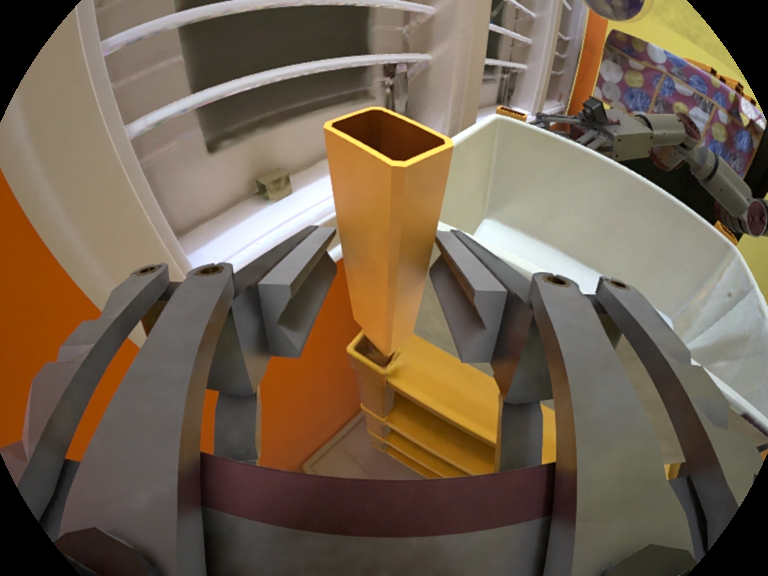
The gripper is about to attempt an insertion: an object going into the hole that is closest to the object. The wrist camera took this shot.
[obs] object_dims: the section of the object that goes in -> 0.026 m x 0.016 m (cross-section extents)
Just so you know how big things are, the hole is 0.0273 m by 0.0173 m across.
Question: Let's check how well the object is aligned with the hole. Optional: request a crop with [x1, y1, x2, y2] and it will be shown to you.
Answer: [240, 180, 490, 430]
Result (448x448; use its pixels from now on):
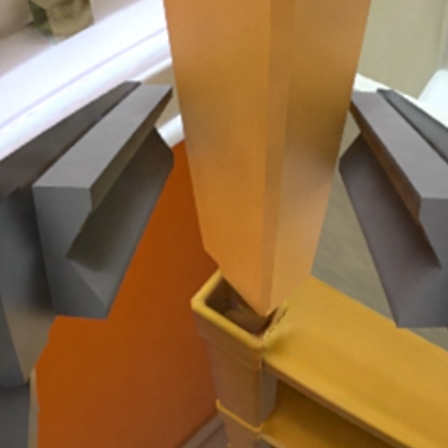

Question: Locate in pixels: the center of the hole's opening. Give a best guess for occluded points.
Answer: (239, 305)

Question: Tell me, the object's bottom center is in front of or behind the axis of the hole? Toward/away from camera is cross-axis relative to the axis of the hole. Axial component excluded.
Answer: In front

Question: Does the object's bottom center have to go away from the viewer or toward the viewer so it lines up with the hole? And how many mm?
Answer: Away, 4.4 mm

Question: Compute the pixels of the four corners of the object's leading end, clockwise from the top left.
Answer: (217, 269), (249, 244), (295, 292), (262, 319)

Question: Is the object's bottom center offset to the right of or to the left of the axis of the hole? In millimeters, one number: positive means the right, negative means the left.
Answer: +6.8

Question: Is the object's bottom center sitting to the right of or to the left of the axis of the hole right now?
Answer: Right

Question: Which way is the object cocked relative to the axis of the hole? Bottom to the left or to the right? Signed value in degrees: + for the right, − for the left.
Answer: 0.0

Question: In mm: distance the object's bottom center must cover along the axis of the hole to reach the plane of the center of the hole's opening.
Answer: 28.3 mm

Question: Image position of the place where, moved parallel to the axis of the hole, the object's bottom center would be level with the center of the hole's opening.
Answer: (255, 314)

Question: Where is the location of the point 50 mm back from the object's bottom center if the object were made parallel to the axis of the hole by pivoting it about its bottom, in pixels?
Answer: (256, 195)

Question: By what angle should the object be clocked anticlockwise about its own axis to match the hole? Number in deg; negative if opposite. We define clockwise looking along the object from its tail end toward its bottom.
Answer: +14.0

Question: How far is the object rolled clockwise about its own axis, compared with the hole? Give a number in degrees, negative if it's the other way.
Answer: +14.0

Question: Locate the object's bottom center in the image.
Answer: (255, 280)

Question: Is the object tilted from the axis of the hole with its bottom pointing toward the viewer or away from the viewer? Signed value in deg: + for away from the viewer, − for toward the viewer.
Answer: +7.1

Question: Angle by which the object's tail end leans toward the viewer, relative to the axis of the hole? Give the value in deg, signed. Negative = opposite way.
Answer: +7.1

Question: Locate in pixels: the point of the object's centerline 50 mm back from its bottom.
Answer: (256, 213)
